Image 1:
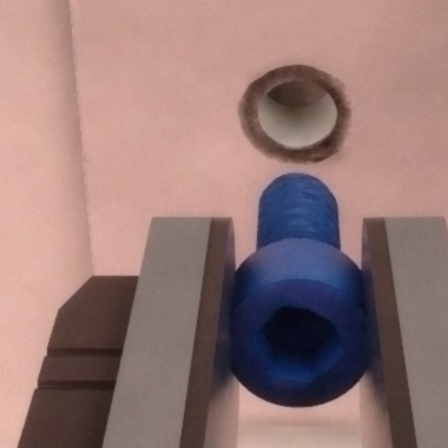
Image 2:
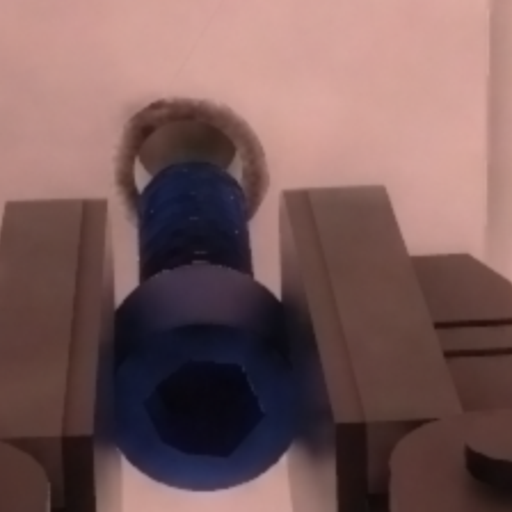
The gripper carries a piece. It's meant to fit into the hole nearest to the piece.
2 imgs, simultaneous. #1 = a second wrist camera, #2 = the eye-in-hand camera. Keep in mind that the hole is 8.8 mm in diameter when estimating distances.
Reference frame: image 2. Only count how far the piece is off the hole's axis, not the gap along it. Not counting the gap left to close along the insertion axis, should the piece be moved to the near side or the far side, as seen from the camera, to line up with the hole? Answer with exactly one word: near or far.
far

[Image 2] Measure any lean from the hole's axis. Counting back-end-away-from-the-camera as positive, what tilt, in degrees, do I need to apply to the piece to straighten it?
-10 degrees

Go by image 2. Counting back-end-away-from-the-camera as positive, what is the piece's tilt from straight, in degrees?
10 degrees
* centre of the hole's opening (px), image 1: [297, 116]
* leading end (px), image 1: [298, 209]
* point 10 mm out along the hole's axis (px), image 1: [297, 163]
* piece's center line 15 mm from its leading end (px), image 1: [298, 275]
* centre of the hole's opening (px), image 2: [188, 172]
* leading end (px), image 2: [191, 207]
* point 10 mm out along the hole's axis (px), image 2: [190, 209]
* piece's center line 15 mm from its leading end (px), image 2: [197, 307]
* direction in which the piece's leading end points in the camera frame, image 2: [-0.01, -0.35, 0.93]
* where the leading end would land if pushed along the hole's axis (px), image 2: [187, 148]
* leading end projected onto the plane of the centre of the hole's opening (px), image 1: [297, 131]
